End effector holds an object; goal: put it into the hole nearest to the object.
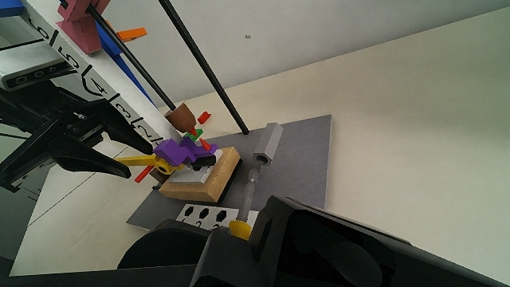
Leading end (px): (254, 169)
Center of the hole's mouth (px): (261, 159)
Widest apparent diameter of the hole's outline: 12 px
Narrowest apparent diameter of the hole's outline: 7 px
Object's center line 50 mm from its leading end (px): (238, 233)
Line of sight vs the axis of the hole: 53°
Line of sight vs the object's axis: 53°
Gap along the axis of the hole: 10 mm
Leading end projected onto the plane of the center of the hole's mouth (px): (258, 160)
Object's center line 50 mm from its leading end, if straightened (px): (228, 231)
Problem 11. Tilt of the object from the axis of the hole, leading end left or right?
Left
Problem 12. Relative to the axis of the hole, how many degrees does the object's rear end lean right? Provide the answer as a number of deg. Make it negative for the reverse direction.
7
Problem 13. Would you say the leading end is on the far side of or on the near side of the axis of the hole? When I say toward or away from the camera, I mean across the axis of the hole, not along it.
Far side
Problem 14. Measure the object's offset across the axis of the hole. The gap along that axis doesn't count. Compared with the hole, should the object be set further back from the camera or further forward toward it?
Further forward
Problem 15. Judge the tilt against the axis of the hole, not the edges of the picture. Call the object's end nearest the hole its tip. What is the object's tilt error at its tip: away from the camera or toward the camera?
The tip is off by 4° away from the camera.
